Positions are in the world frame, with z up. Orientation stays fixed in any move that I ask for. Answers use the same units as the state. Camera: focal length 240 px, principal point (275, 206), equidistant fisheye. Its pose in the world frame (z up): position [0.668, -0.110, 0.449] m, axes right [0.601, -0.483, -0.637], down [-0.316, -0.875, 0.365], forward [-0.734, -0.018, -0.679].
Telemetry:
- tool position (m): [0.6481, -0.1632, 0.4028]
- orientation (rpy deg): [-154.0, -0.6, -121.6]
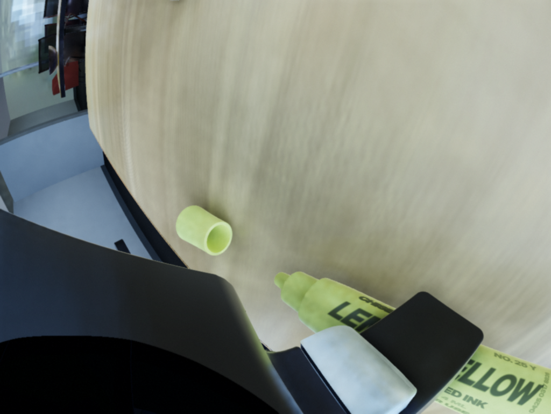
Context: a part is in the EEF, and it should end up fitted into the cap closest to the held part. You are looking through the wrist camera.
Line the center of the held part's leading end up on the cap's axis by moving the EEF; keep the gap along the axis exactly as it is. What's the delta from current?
[0.0018, 0.0024, -0.0003]

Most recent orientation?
[-154.0, -0.6, -121.6]
